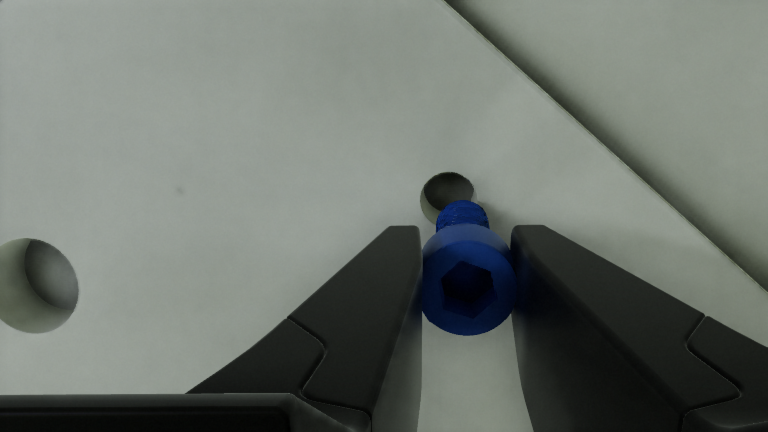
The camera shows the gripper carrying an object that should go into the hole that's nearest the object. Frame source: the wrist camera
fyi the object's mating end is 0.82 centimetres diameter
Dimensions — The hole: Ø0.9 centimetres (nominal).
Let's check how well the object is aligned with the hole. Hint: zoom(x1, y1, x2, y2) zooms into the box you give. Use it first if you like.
zoom(400, 120, 560, 280)
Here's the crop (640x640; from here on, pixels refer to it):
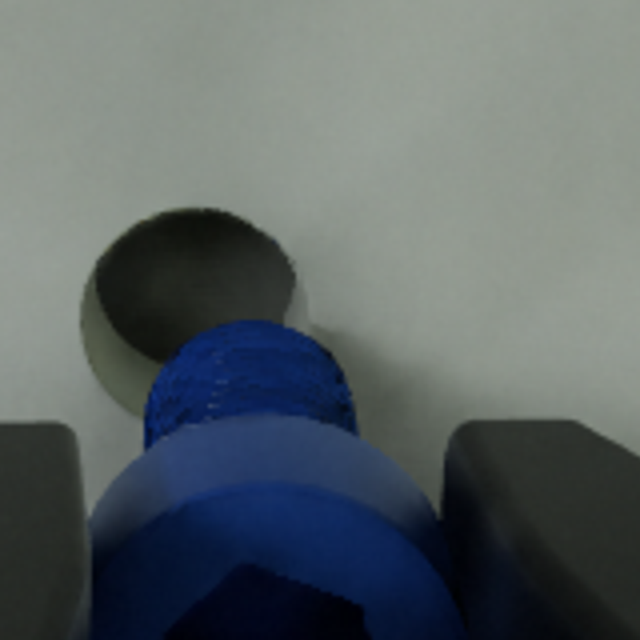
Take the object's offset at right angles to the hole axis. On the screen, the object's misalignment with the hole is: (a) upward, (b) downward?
(b) downward
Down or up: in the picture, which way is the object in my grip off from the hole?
down
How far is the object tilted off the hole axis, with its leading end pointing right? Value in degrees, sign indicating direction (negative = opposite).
0
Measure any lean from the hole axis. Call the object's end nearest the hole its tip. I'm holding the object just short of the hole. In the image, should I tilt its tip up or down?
Down
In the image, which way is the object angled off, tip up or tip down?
Tip up
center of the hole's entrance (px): x=194, y=320
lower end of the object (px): x=249, y=415
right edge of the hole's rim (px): x=306, y=322
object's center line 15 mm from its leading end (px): x=258, y=540
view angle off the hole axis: 9°
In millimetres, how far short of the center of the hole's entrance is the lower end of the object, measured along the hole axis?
Hard to tell when looking along the axis: probably 0 to 6 mm. A side view would help.
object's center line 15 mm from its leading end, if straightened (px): x=255, y=496
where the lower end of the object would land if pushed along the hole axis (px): x=248, y=402
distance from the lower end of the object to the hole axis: 4 mm
